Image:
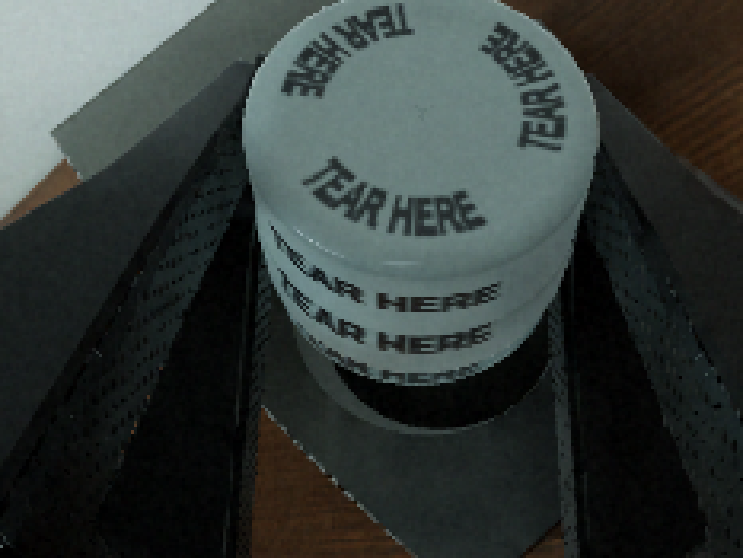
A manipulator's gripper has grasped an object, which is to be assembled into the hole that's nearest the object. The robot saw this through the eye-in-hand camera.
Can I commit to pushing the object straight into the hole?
Not yet. Tilt the object's back end 7° to the left and 15° toward the bottom of the picture, pivoting on its leading end. Shift the object 4.4 mm toward the bottom of the picture. Then slide it straight in.
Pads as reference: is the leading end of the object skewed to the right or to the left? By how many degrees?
0°
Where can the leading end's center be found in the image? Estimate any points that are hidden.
(415, 260)
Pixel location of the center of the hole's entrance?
(426, 306)
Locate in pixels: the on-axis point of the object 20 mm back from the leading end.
(418, 179)
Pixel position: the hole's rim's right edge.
(565, 301)
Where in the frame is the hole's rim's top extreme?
(427, 181)
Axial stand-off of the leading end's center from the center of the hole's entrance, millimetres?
Can't tell exactly from nearly end-on: roughly 7 to 19 mm. A side view would help.
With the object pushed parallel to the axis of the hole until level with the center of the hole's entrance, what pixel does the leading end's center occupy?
(424, 273)
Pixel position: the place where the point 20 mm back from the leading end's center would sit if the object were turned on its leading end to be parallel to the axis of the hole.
(392, 228)
